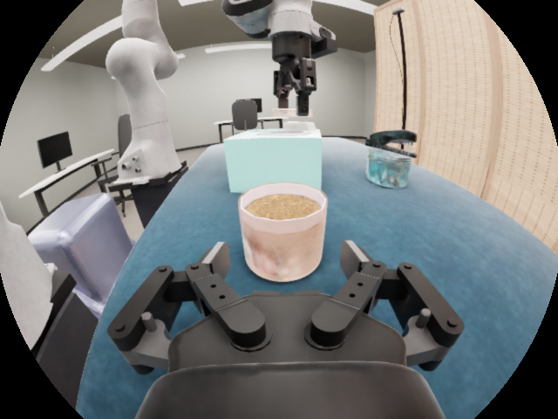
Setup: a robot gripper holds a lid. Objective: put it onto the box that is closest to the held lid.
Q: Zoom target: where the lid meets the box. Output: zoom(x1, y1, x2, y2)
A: zoom(160, 10, 370, 220)
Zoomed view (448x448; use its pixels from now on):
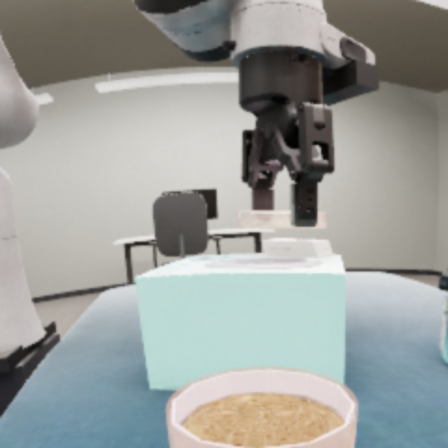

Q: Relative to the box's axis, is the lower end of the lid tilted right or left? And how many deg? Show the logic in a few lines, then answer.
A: Lower end at (281, 226)
10 mm back along its center line: (281, 216)
If it were straight, that would be at (281, 216)
The difference has a component of 0.3 px right
At about 1.08 px/mm, that's 0.3 / 1.08 = 0.3 mm
Its tail end leans asin(0.3 / 10) = 2° that way, so its lower end points left
=> Left, 2°

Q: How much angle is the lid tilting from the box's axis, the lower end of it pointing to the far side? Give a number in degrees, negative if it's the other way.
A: 0
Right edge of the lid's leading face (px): (326, 228)
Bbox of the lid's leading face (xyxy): [236, 226, 326, 228]
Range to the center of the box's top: 39.6 cm
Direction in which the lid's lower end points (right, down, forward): [0.01, 0.88, 0.47]
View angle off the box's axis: 84°
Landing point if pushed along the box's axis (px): (282, 258)
